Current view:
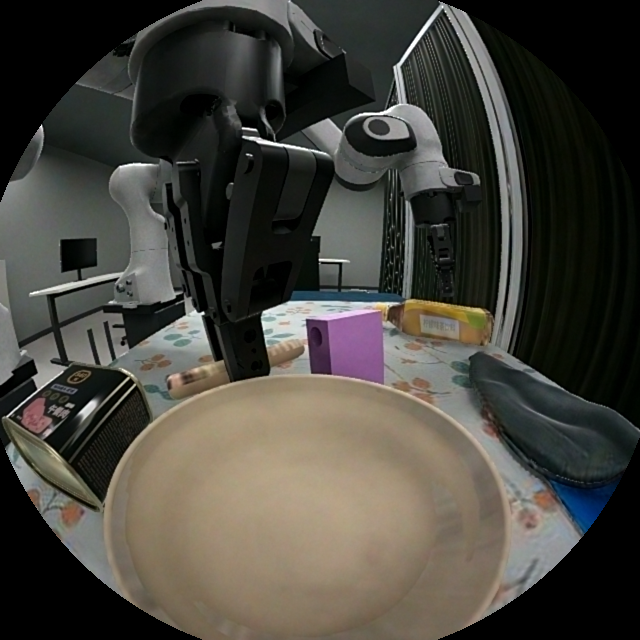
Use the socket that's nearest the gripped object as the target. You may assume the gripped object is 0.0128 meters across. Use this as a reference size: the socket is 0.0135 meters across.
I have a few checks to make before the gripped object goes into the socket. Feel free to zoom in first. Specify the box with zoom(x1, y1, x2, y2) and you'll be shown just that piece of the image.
zoom(250, 290, 350, 390)
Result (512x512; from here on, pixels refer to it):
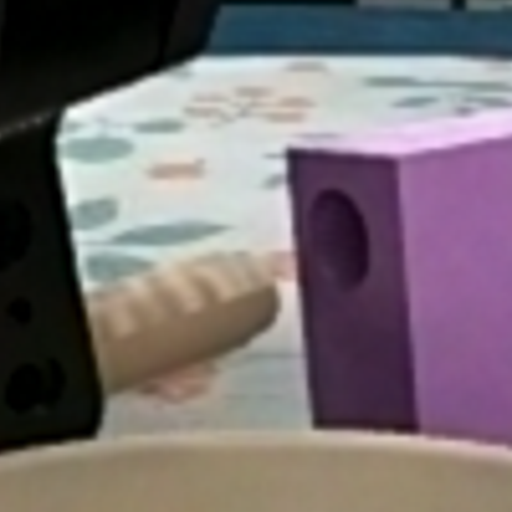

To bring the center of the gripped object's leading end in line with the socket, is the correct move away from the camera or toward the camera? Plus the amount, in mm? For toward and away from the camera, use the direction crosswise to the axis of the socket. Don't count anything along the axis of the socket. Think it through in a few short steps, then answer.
Leading end at (256, 289), socket at (338, 240)
Gap along the axis ≈ 9.0 mm
Pushed straight in, it lands at (314, 276)
Its miss has a component of 31.6 px away from the camera
Scale that way ≈ 4.15 px/mm
Offset = 31.6 / 4.15 = 7.6 mm
So: toward, 7.6 mm

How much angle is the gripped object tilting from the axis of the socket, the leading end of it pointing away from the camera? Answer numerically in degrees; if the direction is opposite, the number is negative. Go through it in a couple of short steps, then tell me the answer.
If it were straight, the gripped object would be seen about 61° from end-on
It's seen about 53° from end-on
Its tail end leans 61 - 53 = 8° toward the camera, so its leading end points away from the camera
So: +8

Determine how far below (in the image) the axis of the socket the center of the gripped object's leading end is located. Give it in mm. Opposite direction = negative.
+3.9
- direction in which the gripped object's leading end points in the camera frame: [0.70, -0.19, 0.69]
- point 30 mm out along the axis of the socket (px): (124, 286)
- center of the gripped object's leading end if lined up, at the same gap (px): (278, 253)
